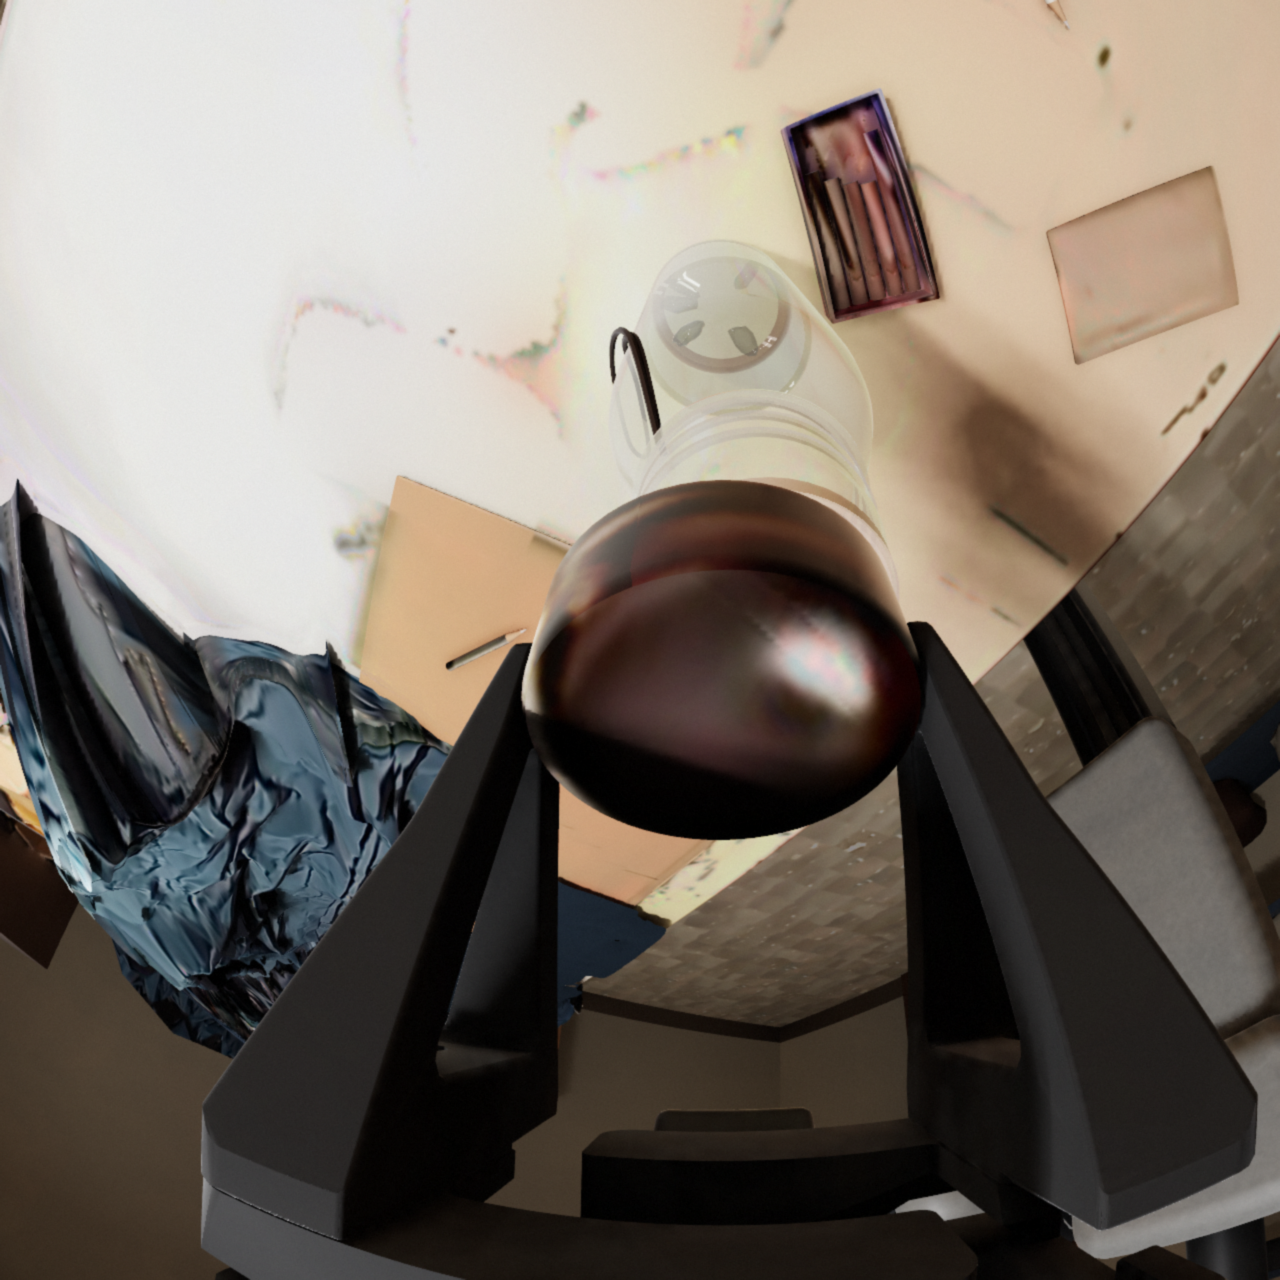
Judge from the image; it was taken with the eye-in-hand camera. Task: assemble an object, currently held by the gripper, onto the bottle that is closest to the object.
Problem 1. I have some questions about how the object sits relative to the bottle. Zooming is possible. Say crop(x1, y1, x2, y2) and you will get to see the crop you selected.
crop(440, 210, 1040, 810)
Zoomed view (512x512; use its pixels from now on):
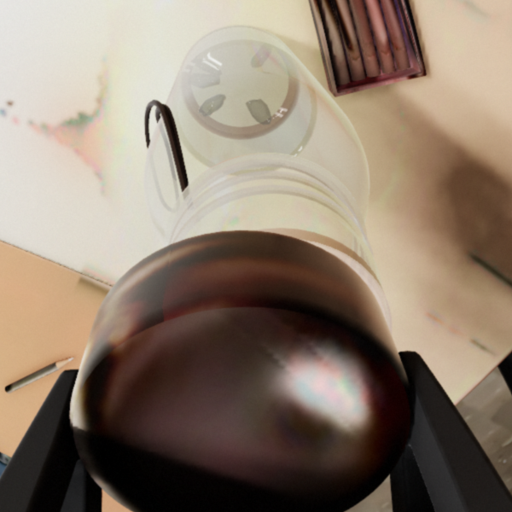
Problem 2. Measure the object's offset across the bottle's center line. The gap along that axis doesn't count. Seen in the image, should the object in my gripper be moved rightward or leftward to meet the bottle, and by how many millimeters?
Rightward, 7.5 mm
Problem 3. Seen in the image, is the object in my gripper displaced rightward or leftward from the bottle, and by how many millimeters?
Leftward, 7.5 mm
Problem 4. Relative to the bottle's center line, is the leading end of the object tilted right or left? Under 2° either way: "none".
none
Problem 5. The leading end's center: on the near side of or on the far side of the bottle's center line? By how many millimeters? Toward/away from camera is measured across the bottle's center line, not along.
4.1 mm to the near side
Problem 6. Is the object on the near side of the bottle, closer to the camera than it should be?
Yes
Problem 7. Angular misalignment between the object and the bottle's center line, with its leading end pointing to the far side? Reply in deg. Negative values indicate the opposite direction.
0
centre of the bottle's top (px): (278,344)
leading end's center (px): (239,363)
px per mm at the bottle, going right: 5.1
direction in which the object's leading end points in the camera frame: [0.07, -0.65, 0.75]
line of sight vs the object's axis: 40°
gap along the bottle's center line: 9.7 mm
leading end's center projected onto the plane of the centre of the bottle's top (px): (238,331)
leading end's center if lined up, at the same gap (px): (281,377)
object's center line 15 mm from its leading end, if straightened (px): (240,424)
